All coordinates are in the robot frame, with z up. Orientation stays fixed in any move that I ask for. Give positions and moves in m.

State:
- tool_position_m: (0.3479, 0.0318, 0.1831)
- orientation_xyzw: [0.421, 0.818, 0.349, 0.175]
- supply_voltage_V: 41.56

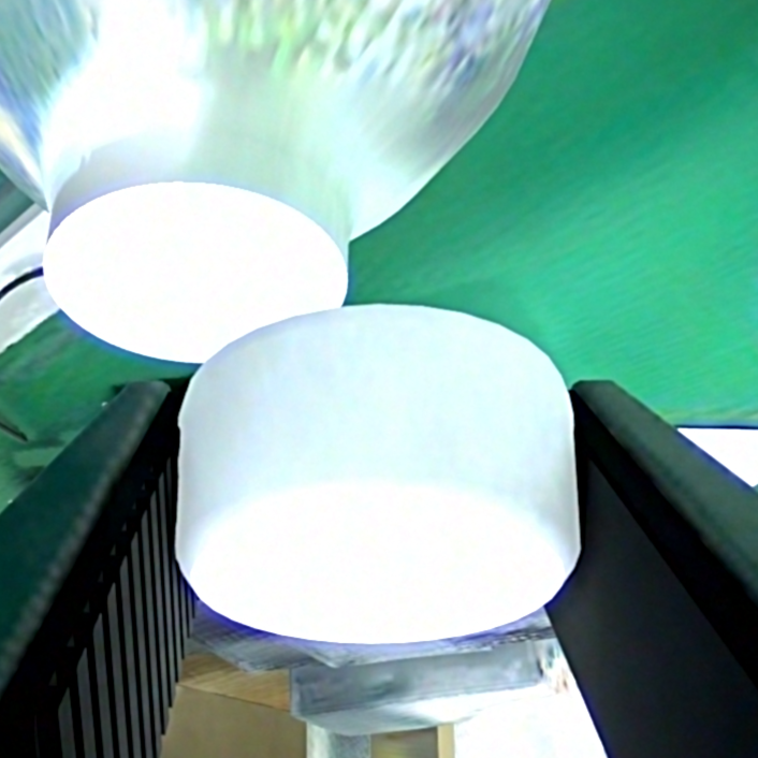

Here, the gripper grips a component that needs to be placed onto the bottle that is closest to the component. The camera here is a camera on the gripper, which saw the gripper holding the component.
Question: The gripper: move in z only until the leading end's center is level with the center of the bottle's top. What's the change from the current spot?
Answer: (0.0000, 0.0000, -0.0154)

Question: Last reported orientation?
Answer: [0.421, 0.818, 0.349, 0.175]
